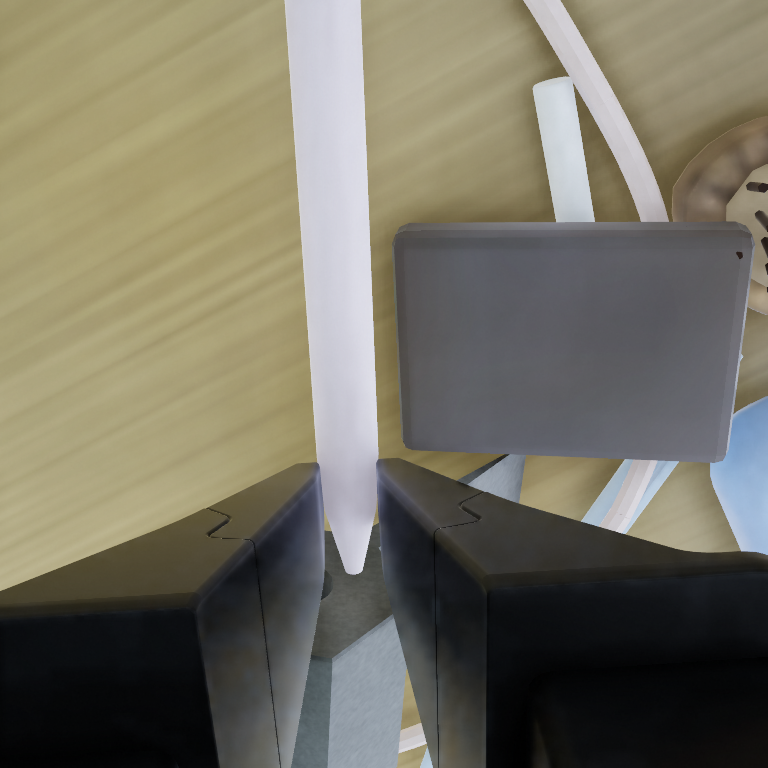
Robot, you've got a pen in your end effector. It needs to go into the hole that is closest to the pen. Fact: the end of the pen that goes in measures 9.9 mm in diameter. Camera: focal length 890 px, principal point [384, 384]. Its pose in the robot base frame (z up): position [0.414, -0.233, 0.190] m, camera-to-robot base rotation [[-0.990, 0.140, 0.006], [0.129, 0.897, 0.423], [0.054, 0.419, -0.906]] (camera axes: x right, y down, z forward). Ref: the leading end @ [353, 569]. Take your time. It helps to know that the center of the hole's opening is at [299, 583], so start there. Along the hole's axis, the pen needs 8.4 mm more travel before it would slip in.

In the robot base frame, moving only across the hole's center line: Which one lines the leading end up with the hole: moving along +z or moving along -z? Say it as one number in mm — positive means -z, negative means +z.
7.0
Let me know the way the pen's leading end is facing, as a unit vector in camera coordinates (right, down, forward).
[0.03, 0.92, 0.39]
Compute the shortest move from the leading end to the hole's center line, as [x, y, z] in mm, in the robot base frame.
[9.2, -1.8, -7.0]
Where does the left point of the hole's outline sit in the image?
[265, 582]
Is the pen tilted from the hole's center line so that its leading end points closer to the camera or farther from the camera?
Closer
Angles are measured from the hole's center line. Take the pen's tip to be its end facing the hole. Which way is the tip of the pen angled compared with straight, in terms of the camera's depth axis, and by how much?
Toward the camera, 2°
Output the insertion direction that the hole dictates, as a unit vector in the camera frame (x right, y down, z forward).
[-0.06, 0.91, 0.42]
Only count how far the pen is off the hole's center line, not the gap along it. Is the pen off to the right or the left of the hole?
It's off to the right.
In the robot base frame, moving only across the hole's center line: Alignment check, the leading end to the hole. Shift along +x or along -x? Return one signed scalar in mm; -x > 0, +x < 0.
-9.2
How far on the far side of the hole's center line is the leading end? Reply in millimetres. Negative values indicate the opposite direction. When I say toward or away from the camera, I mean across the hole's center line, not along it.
-6.8
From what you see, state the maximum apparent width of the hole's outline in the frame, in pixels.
68 px
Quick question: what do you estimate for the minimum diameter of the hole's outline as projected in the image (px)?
42 px
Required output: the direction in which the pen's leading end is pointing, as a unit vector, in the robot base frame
[0.10, 0.99, 0.03]
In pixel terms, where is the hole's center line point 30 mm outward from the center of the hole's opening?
[303, 438]
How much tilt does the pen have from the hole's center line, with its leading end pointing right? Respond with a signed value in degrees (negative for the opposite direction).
5
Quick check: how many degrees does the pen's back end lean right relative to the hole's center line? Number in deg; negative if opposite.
-5
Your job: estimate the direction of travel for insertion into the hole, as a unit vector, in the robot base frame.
[0.19, 0.98, 0.00]
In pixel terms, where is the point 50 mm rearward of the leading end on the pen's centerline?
[339, 290]
